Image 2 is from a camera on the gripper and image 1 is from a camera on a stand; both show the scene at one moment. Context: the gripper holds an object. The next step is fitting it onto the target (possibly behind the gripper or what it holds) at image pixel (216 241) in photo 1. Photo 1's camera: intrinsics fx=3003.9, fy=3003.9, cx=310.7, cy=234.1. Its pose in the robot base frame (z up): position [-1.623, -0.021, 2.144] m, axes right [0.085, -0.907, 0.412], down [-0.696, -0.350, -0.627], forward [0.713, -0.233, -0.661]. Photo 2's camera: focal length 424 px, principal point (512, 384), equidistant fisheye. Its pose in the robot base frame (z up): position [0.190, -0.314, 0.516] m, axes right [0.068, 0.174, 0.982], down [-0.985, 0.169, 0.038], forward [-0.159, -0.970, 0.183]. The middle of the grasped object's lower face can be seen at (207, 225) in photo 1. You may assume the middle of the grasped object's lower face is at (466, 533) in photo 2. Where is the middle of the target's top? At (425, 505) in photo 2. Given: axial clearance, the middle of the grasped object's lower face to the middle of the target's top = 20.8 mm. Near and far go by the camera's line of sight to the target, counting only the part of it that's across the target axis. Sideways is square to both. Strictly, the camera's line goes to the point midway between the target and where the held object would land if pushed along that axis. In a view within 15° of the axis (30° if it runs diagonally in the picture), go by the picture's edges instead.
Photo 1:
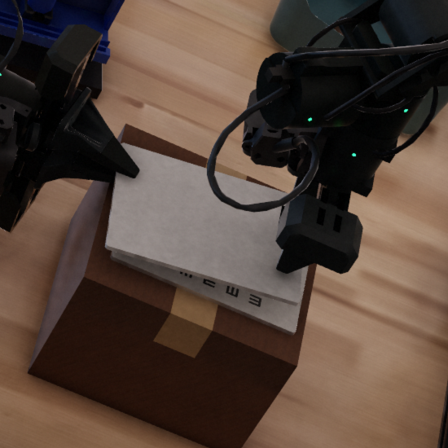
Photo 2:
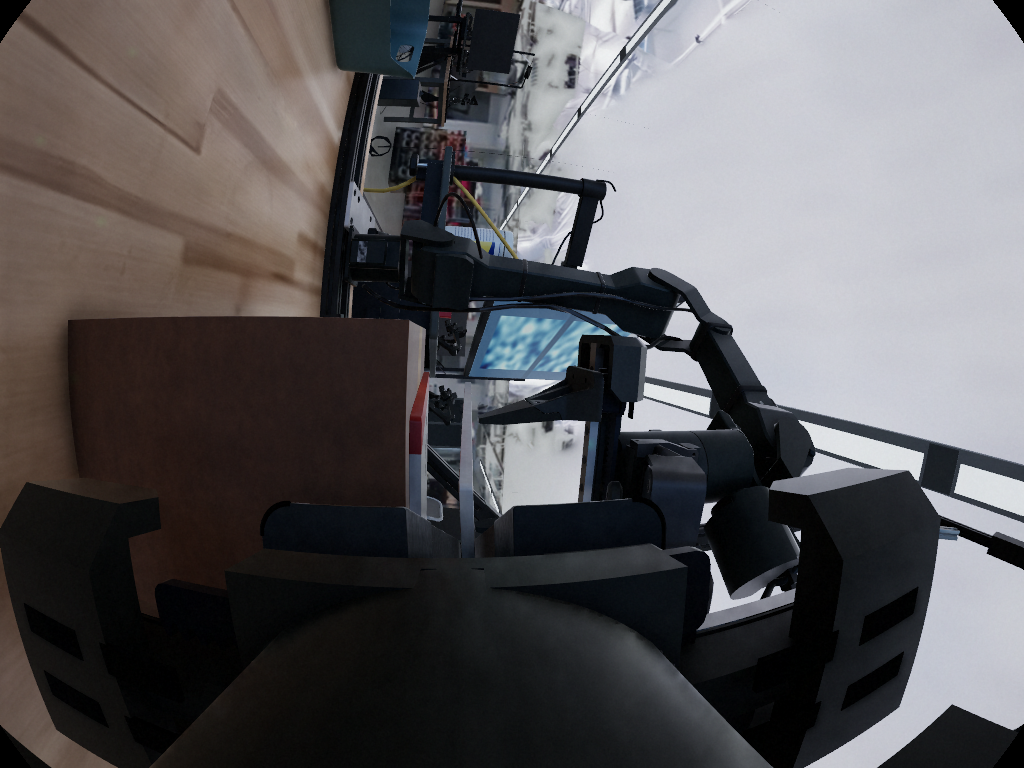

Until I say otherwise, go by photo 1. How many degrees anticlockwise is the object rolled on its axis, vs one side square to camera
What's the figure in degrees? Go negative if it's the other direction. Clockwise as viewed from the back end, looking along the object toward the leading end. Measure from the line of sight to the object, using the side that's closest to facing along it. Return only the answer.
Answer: +12.1
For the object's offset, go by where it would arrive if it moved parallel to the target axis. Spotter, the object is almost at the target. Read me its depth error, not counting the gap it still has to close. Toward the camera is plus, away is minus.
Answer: +12 mm
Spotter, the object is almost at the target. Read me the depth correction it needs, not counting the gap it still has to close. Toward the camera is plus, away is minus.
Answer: -12 mm
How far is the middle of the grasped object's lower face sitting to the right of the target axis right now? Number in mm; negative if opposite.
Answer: -13
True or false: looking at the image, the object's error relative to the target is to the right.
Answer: False
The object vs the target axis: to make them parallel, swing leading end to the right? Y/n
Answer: No
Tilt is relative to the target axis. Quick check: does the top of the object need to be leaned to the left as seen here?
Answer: No.
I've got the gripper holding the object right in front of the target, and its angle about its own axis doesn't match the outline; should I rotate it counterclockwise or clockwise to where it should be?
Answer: Rotate it 4.0° clockwise.
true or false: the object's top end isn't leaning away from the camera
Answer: false
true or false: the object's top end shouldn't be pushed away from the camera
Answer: true
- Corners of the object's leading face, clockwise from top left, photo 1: (119, 145), (305, 202), (298, 307), (104, 248)
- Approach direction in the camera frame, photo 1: [-0.41, 0.63, 0.66]
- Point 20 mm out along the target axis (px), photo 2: (462, 505)
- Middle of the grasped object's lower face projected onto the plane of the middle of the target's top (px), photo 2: (424, 533)
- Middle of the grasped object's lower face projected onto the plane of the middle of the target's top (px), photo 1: (197, 241)
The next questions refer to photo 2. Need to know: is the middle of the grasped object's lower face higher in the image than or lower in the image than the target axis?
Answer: Lower
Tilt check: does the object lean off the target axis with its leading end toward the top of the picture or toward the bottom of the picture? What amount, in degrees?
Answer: 1.0 degrees down
